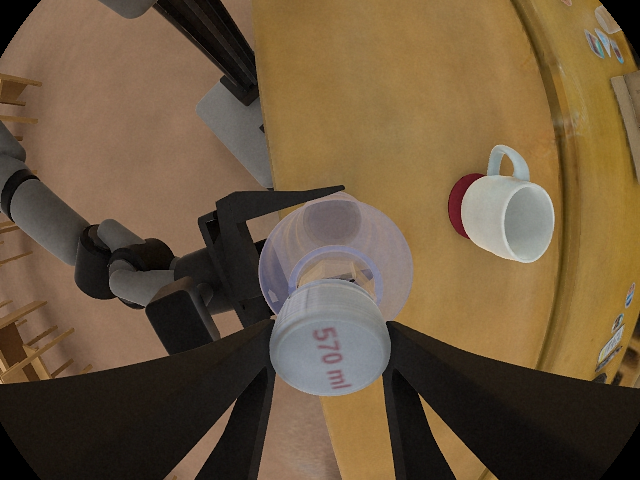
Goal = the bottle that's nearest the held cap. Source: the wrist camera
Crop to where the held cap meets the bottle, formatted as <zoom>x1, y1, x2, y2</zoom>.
<zoom>270, 230, 440, 400</zoom>
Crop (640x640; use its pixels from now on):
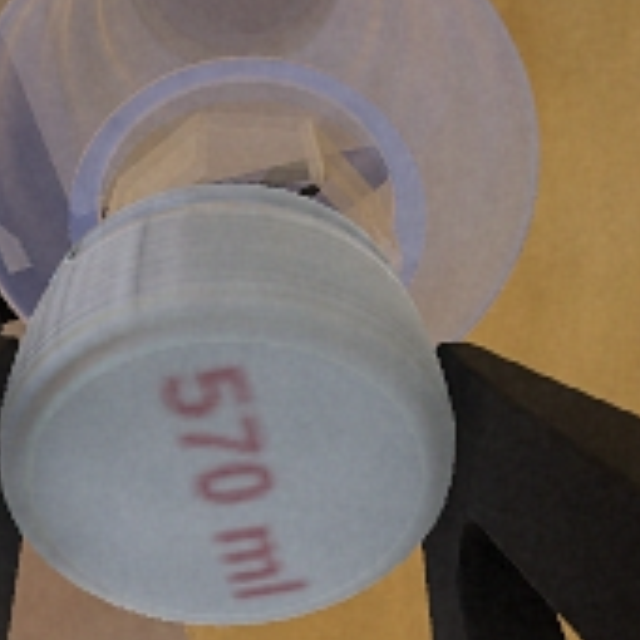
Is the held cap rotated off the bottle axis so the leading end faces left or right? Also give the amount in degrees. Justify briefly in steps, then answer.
Leading end at (224, 346)
10 mm back along its center line: (225, 420)
If it were straight, that would be at (223, 411)
The difference has a component of 2.2 px right
At about 13.13 px/mm, that's 2.2 / 13.13 = 0.2 mm
Its tail end leans asin(0.2 / 10) = 1° that way, so its leading end points left
So: left, 1°
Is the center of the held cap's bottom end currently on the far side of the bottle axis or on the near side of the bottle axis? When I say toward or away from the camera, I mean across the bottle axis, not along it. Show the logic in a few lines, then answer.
Leading end at (224, 346), bottle at (247, 306)
Gap along the axis ≈ 1.9 mm
Pushed straight on, it lands at (225, 335)
Its miss has a component of 28.9 px to the far side
Scale that way ≈ 10.0 px/mm
Offset = 28.9 / 10.0 = 2.9 mm
So: far side
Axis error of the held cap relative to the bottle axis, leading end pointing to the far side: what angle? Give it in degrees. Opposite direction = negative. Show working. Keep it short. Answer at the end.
Leading end at (224, 346)
10 mm back along its center line: (225, 420)
If it were straight, that would be at (223, 411)
The difference has a component of 9.5 px to the far side
At about 10.56 px/mm, that's 9.5 / 10.56 = 0.9 mm
Its tail end leans asin(0.9 / 10) = 5° that way, so its leading end points to the near side
So: -5
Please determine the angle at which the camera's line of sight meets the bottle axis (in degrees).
28°
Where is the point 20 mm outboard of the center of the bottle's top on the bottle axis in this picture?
(250, 442)
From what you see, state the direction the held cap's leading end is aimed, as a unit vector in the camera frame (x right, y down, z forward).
[0.02, -0.29, 0.96]
